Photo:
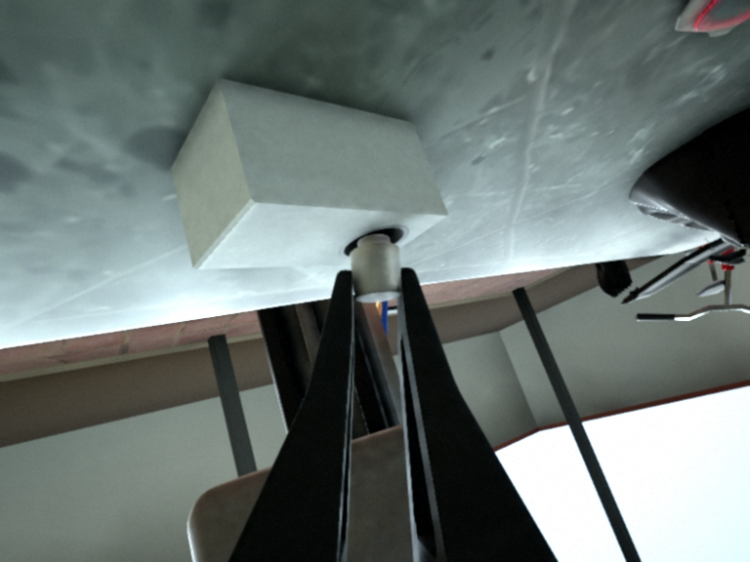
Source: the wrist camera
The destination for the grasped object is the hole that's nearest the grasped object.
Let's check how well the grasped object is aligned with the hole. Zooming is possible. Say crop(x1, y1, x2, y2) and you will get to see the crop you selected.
crop(280, 160, 450, 330)
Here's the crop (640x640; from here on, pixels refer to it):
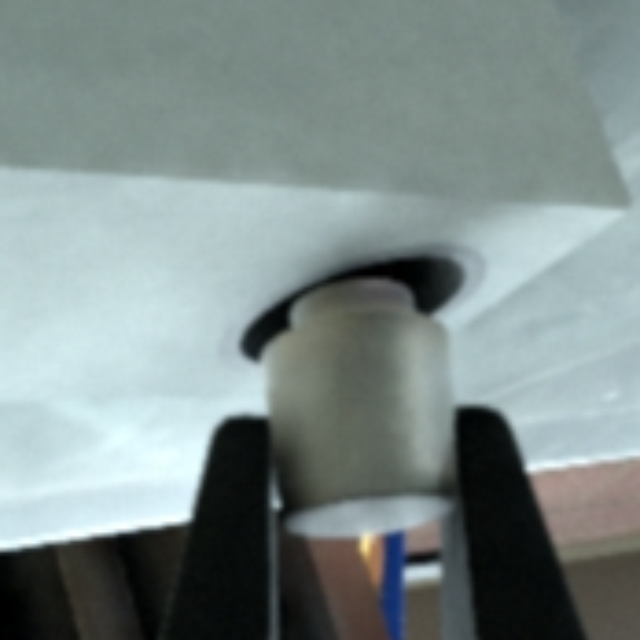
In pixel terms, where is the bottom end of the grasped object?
(351, 298)
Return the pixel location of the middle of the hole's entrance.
(352, 313)
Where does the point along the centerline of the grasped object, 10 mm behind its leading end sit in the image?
(368, 446)
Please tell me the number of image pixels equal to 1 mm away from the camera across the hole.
4.9
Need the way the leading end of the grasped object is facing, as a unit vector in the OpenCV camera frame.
[-0.11, -0.96, 0.26]
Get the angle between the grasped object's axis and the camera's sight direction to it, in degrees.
70°
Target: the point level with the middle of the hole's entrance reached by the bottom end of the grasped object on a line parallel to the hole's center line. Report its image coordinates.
(344, 280)
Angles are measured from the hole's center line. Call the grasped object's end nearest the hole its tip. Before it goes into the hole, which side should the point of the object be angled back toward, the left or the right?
It should be angled back toward the left.
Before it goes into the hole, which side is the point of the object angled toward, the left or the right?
It's angled toward the right.
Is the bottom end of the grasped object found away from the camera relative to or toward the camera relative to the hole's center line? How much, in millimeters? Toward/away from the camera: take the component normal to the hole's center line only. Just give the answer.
Toward, 6.4 mm
